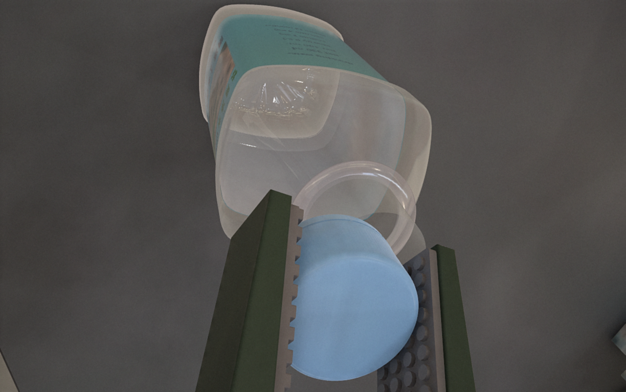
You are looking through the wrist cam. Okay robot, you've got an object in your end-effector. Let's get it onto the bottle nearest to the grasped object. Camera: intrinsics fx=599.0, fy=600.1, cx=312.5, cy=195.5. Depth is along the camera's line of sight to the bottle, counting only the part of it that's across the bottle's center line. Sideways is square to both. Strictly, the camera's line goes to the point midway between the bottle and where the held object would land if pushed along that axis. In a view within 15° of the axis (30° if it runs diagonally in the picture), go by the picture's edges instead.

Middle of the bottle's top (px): (353, 223)
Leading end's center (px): (326, 275)
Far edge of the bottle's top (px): (375, 271)
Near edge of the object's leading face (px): (299, 221)
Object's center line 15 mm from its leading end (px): (344, 311)
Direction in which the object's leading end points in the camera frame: [-0.22, -0.38, 0.90]
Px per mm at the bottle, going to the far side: 3.3
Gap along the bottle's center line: 15 mm
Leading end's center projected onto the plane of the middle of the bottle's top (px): (313, 242)
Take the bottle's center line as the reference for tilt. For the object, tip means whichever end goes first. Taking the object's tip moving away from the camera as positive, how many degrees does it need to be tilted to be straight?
-4°
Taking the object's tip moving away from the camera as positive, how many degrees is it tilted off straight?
4°
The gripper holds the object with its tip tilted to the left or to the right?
The tip is tilted to the left.
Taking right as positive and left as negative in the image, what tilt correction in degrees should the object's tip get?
2°
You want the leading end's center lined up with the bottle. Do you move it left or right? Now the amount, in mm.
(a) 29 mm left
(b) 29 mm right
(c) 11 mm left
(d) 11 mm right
d
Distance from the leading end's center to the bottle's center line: 11 mm
